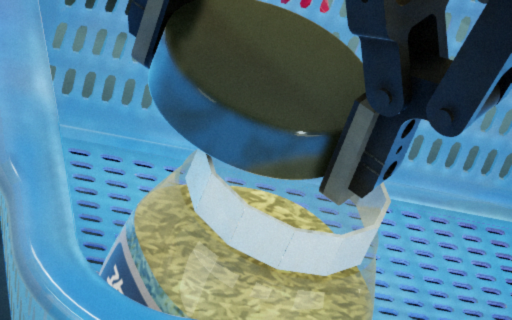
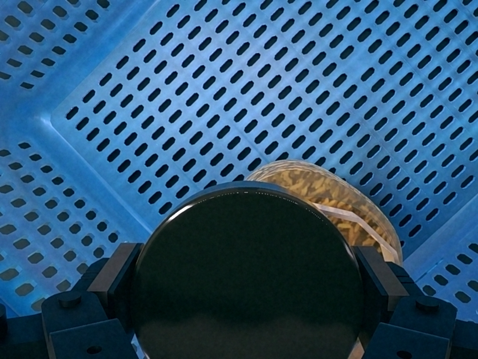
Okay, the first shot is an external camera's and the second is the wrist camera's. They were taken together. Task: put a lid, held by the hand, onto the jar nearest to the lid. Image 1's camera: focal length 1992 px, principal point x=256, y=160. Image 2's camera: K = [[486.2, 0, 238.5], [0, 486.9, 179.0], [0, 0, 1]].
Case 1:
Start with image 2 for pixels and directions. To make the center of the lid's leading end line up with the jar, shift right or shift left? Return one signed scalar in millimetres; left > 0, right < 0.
-20.4

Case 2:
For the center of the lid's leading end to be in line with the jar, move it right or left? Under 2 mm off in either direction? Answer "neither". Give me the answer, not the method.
Right

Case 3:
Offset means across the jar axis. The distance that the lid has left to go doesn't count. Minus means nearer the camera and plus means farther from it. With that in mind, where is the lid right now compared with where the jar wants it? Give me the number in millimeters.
-11.4 mm

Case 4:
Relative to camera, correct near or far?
Far

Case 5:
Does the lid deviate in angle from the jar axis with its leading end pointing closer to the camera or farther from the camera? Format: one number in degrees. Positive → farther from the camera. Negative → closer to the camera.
-1
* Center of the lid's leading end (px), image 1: x=252, y=109
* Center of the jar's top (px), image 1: x=297, y=170
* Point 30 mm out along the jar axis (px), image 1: x=335, y=88
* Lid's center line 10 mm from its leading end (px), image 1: x=264, y=82
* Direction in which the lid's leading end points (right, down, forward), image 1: [-0.34, 0.76, 0.55]
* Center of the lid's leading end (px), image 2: x=246, y=283
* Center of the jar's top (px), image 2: x=317, y=298
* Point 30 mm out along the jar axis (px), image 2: x=334, y=338
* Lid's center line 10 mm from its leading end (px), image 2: x=246, y=295
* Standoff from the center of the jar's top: 4.3 mm
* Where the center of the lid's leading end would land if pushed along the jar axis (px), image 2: x=246, y=279
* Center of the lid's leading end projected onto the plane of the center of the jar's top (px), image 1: x=247, y=121

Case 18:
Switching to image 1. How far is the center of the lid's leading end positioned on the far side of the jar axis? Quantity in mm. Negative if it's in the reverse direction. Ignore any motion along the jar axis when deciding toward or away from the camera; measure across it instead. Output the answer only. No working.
13.5

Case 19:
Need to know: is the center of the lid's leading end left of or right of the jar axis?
Left

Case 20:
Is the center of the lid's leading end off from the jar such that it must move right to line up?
Yes
